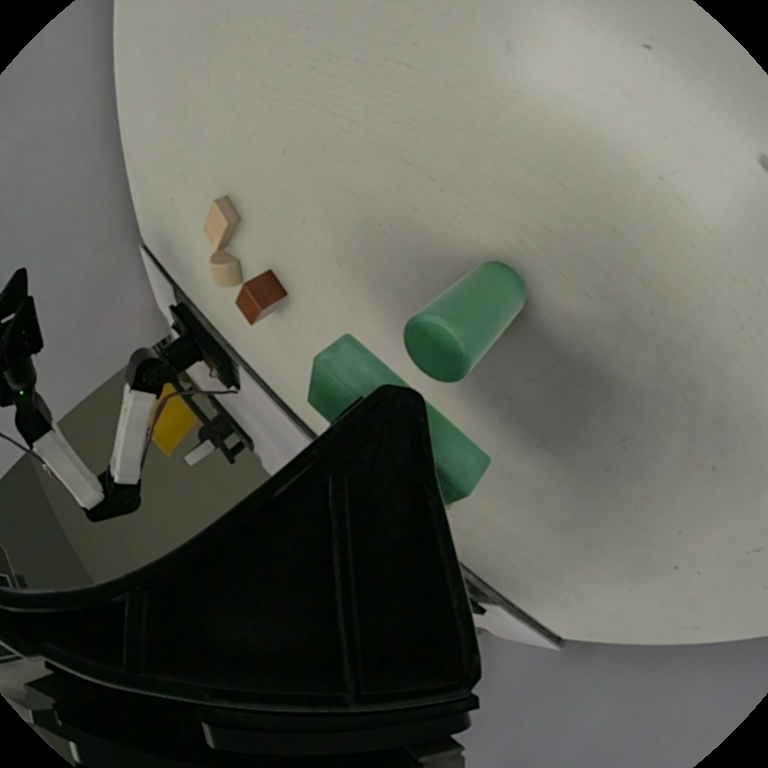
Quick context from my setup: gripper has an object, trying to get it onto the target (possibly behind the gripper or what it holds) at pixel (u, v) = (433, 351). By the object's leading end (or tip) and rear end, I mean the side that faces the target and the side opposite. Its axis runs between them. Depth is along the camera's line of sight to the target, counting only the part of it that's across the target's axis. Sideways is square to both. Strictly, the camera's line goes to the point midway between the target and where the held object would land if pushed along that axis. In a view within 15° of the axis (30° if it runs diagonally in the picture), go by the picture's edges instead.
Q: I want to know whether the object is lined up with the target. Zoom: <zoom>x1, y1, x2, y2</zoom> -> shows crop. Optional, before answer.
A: <zoom>260, 260, 490, 490</zoom>
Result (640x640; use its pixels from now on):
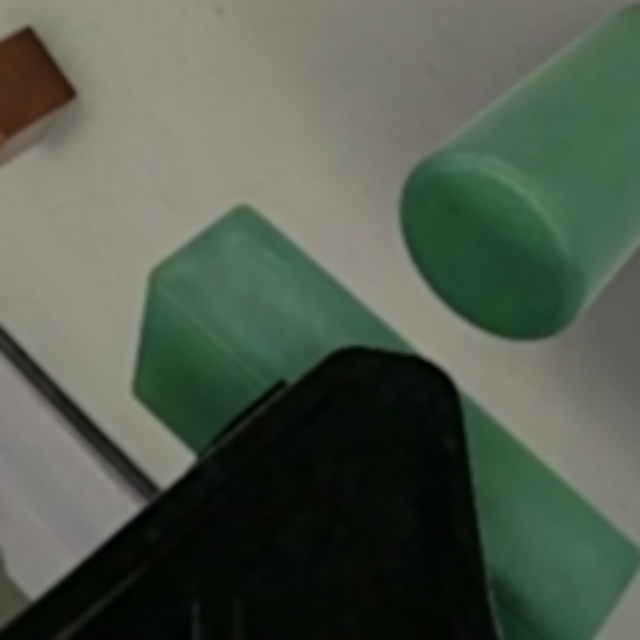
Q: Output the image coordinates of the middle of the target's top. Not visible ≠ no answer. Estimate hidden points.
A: (482, 255)
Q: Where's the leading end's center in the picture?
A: (405, 425)
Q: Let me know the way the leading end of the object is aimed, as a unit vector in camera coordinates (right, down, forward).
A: [0.62, -0.58, 0.53]
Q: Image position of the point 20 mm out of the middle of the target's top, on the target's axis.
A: (394, 340)
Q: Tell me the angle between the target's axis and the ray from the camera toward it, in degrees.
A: 49°
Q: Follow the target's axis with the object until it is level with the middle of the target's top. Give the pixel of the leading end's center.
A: (516, 307)
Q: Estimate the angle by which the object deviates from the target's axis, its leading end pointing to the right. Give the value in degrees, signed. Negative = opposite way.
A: 0
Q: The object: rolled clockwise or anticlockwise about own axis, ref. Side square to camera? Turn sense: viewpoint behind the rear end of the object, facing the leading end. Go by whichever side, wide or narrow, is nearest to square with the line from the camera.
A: Anticlockwise
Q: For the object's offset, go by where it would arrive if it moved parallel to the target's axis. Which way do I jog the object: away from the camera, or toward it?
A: toward
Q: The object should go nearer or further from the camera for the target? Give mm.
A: Nearer, 2.8 mm.
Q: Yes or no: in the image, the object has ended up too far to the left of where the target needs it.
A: No
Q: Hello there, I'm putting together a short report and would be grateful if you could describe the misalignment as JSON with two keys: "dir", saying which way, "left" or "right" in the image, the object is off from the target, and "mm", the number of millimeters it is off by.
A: {"dir": "right", "mm": 8.2}
